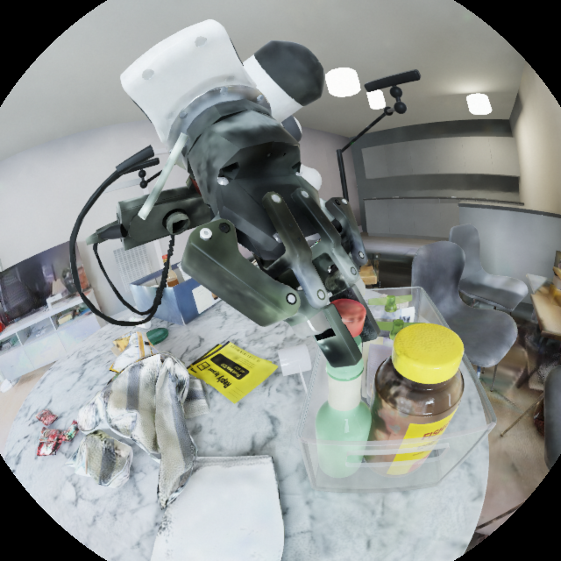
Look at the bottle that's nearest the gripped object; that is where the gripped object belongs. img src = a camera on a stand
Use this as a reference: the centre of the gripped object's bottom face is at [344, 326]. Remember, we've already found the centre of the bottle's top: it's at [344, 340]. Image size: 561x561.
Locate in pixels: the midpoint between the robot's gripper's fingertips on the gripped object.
[357, 351]
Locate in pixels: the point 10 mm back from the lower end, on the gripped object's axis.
[346, 312]
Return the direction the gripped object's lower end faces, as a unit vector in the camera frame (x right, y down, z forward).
[0.04, 0.90, 0.44]
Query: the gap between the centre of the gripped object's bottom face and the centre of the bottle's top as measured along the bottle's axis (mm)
10 mm
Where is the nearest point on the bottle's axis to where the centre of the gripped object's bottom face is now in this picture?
[344, 326]
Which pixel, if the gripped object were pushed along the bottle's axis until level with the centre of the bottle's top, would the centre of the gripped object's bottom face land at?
[344, 339]
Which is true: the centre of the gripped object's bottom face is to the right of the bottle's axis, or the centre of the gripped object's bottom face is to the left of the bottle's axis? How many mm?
0 mm
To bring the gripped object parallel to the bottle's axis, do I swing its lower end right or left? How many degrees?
right, 8 degrees
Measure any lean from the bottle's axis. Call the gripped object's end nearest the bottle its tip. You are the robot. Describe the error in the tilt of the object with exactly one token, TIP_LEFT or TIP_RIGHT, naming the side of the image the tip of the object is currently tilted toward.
TIP_LEFT
